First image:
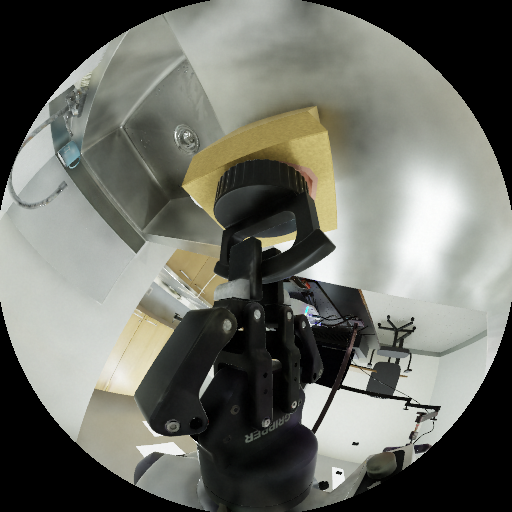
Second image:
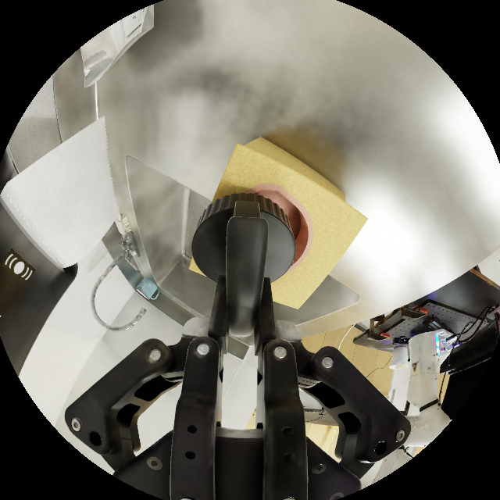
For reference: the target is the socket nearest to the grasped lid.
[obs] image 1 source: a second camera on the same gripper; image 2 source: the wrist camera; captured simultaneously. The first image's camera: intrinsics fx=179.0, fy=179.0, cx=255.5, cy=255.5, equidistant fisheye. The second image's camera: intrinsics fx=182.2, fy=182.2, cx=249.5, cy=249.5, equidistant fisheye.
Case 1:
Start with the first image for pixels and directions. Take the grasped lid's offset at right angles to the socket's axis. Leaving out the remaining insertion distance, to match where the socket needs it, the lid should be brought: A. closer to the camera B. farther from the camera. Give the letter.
B

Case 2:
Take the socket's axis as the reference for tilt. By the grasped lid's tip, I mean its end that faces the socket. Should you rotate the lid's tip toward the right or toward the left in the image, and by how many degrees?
Toward the left, 6°

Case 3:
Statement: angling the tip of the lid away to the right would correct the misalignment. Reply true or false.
false

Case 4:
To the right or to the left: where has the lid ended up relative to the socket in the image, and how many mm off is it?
To the left, 5.6 mm

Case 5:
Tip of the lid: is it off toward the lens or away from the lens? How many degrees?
Toward the lens, 8°
